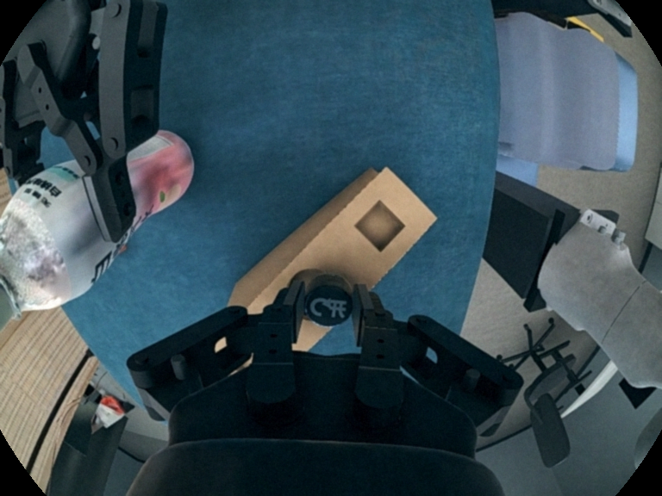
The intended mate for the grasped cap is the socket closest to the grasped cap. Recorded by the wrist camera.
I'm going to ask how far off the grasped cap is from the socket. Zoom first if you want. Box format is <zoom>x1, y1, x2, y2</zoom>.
<zoom>250, 210, 410, 370</zoom>
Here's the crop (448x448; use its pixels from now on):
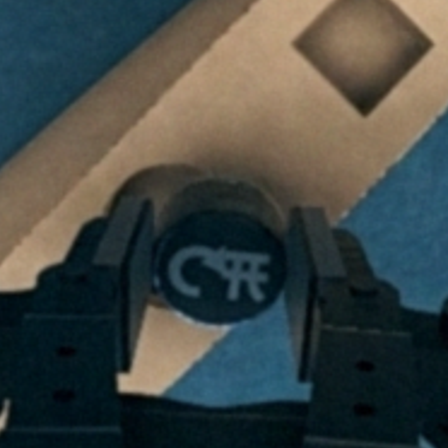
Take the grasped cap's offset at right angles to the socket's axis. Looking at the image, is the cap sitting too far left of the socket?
No
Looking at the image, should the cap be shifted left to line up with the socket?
Yes
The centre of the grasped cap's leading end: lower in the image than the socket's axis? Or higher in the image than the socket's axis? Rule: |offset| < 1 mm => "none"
higher
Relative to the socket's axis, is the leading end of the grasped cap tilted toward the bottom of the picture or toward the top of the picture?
up
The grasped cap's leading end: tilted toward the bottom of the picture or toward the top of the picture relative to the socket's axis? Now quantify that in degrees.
up, 17.0 degrees
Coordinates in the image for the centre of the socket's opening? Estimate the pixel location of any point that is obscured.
[173, 237]
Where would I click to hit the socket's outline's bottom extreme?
[173, 310]
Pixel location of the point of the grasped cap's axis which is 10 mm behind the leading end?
[219, 254]
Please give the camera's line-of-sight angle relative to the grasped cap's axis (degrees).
26.4 degrees
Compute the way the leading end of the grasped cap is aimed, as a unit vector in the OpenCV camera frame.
[0.01, -0.28, 0.96]
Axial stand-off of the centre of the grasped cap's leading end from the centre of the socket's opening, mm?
Unclear when looking along the axis: roughly 0 to 11 mm. A side view would help.
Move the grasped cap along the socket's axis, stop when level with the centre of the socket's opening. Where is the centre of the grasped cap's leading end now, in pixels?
[220, 230]
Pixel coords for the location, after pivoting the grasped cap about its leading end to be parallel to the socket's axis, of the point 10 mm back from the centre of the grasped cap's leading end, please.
[220, 241]
